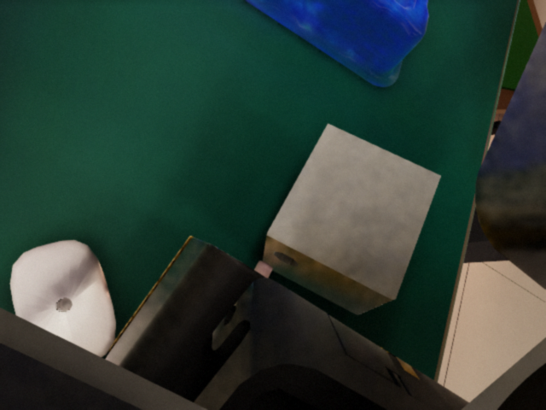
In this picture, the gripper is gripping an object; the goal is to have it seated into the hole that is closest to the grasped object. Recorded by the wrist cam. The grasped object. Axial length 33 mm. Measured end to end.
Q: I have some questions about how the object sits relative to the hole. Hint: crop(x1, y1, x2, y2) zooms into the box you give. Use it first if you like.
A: crop(220, 210, 330, 320)
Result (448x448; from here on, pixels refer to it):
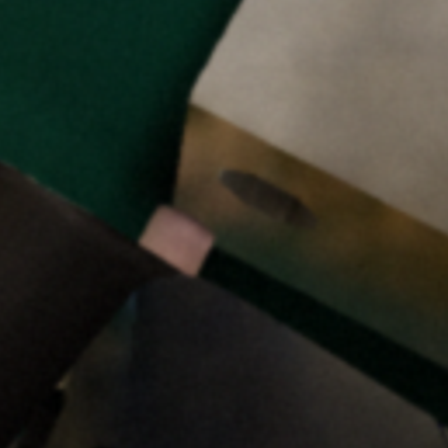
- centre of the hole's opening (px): [268, 199]
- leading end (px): [188, 219]
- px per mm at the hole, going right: 13.3
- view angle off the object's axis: 80.3°
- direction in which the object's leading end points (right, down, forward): [0.48, -0.82, 0.31]
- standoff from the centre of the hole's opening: 1.6 mm
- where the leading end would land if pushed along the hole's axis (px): [197, 202]
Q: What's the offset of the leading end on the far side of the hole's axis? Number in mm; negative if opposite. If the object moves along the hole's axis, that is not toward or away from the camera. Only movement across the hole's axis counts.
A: 10.9
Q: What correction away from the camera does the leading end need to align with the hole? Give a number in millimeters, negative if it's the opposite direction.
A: -10.9
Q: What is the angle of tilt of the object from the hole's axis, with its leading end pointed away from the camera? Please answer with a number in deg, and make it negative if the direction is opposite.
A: -4.0
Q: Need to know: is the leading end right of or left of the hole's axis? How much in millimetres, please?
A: left, 4.8 mm
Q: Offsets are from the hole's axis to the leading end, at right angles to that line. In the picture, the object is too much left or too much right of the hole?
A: Too much left
